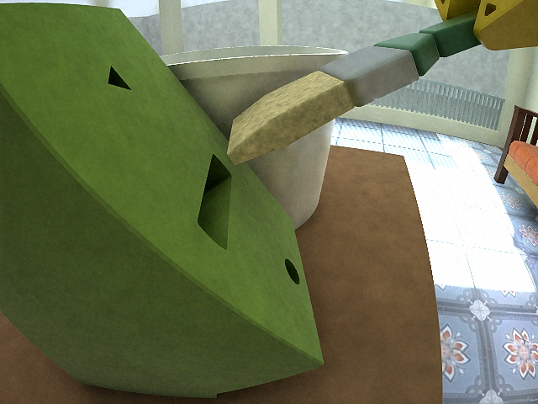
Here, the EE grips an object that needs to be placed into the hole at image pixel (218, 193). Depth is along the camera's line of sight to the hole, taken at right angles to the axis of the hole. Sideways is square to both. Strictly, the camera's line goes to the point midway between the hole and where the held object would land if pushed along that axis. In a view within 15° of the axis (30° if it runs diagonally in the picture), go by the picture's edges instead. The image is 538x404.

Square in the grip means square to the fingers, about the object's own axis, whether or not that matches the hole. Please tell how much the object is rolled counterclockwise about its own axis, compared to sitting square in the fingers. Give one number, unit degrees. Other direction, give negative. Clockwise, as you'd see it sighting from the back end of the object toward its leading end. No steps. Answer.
-12

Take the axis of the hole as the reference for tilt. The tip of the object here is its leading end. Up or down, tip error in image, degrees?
Up 5°

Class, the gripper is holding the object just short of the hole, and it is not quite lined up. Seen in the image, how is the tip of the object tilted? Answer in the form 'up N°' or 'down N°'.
up 5°

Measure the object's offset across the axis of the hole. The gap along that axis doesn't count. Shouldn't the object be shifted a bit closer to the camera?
Yes

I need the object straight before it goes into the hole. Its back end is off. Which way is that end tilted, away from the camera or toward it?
Away from the camera.

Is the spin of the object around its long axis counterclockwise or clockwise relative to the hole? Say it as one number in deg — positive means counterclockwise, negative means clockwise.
-2
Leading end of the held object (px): (233, 138)
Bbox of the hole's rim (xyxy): [196, 152, 231, 252]
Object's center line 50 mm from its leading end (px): (343, 81)
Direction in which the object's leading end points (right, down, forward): [-0.88, 0.44, 0.21]
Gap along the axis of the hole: 8.8 mm
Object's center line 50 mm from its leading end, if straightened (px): (339, 72)
